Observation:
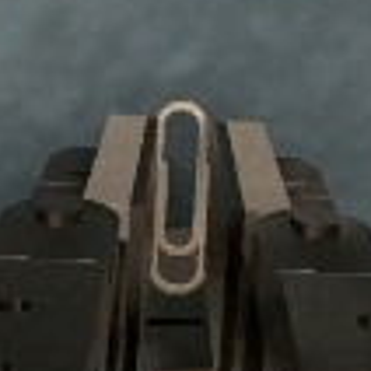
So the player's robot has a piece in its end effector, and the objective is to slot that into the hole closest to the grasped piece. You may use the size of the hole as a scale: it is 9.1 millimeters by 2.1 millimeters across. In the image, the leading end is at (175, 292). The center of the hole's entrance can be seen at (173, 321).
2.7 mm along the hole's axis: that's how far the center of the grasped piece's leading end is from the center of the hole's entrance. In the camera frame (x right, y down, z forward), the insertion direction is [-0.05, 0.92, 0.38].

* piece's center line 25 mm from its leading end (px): (185, 127)
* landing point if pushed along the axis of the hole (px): (175, 309)

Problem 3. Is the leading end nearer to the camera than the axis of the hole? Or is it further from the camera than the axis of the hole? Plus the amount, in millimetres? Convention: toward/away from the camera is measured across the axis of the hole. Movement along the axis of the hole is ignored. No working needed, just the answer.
further, 4.0 mm

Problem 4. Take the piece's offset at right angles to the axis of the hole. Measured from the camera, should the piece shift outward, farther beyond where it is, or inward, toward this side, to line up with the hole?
Inward

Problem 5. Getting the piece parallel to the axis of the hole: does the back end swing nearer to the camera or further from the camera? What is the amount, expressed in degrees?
0 degrees

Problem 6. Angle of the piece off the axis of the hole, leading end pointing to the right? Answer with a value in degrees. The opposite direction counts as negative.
0

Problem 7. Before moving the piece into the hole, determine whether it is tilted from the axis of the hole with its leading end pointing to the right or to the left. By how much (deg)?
0 degrees

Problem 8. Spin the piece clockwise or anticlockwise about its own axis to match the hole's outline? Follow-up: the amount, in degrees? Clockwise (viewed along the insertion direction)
Unclear from this view: probably between 8 degrees clockwise and 21 degrees anticlockwise. A closer look or another angle would help.

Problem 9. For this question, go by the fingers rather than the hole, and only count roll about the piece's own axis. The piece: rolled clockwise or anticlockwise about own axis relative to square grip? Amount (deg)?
Unclear from this view: somewhere between 18 degrees clockwise and 11 degrees anticlockwise. I'd look again from closer, or from another side.
